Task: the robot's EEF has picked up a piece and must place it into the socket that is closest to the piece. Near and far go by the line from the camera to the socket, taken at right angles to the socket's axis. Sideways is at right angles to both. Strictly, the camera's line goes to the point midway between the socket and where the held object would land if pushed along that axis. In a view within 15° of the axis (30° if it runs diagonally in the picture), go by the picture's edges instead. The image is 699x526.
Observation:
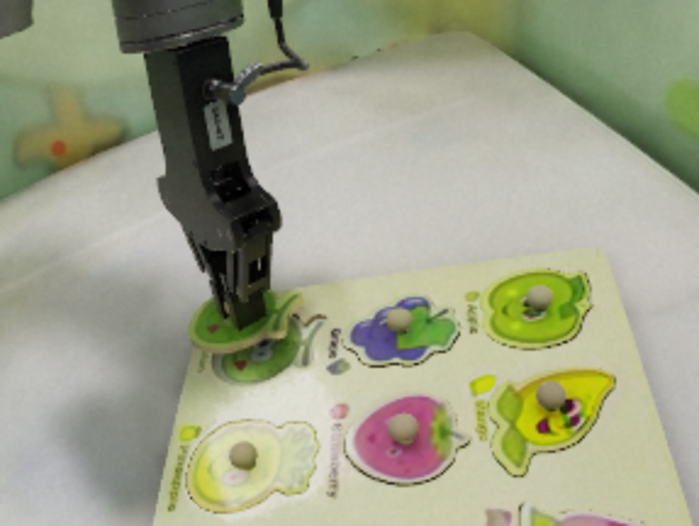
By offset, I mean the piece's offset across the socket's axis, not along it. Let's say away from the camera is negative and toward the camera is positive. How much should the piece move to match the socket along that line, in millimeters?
+17.7 mm

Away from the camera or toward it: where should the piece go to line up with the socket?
Toward it

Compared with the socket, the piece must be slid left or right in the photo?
Right

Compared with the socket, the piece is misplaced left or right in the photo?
Left

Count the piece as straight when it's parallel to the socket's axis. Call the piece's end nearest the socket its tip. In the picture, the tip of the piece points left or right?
left

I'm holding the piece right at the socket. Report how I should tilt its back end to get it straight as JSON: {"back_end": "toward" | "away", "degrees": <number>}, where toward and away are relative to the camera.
{"back_end": "toward", "degrees": 5}
